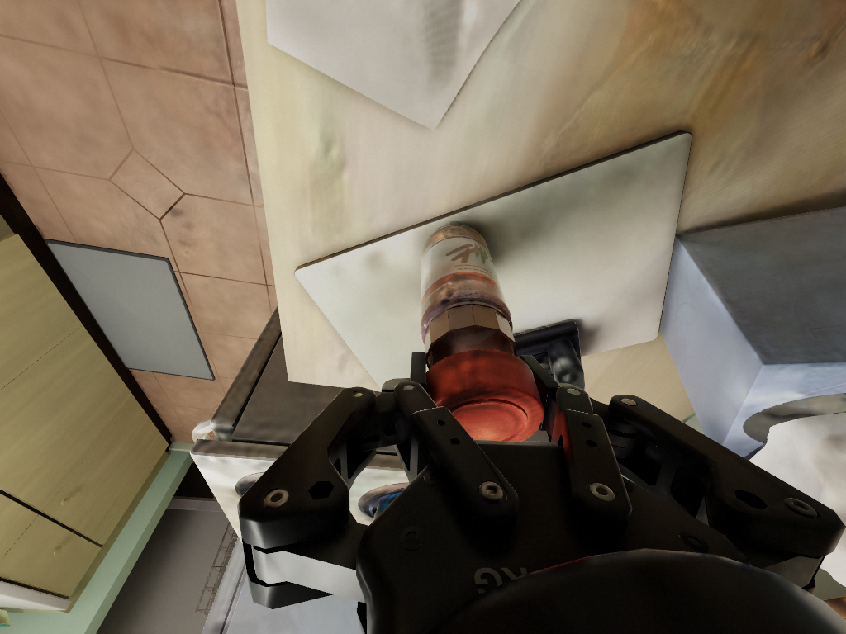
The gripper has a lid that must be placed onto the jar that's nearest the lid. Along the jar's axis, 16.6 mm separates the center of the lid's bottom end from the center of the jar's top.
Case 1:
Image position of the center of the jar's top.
(470, 359)

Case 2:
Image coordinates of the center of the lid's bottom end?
(476, 387)

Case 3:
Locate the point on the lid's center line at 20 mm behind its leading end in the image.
(482, 425)

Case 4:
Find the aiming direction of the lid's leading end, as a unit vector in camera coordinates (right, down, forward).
[-0.01, -0.64, 0.77]

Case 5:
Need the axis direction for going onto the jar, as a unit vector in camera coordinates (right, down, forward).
[0.00, -0.64, 0.77]

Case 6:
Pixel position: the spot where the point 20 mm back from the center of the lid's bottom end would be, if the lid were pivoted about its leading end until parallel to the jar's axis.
(482, 425)

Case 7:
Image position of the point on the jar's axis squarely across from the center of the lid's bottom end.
(475, 385)

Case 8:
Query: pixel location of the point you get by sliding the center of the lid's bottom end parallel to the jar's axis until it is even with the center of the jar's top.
(472, 362)

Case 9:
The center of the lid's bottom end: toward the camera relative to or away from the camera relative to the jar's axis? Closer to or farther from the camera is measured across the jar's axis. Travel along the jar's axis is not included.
Away

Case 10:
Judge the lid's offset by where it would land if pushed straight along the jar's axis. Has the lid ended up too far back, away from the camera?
Yes
